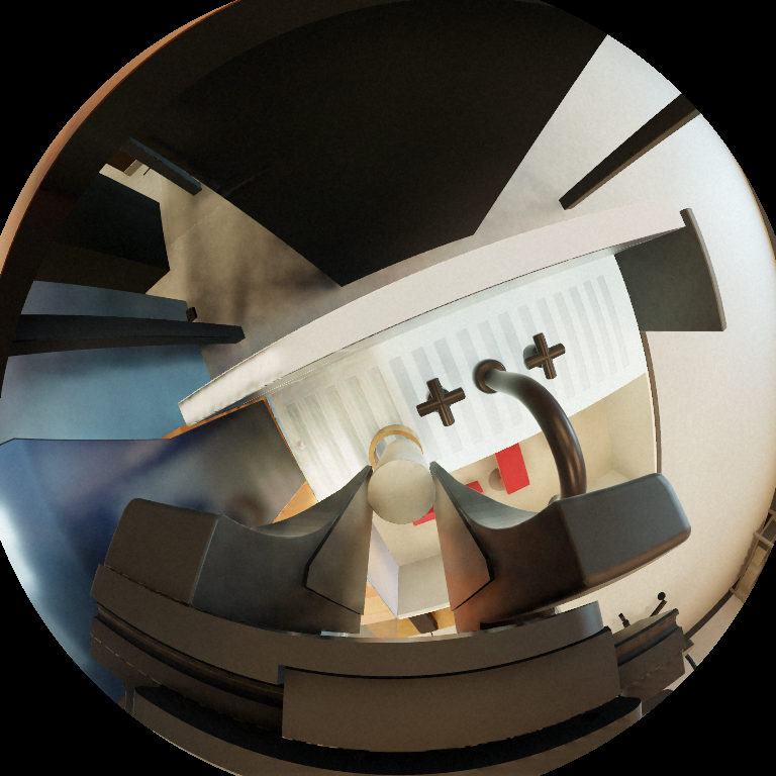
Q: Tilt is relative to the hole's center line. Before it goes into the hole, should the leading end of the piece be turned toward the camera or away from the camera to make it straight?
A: toward
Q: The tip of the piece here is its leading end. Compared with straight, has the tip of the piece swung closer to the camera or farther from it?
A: farther
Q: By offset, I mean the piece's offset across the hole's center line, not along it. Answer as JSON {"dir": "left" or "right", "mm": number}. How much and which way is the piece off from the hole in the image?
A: {"dir": "right", "mm": 4.9}
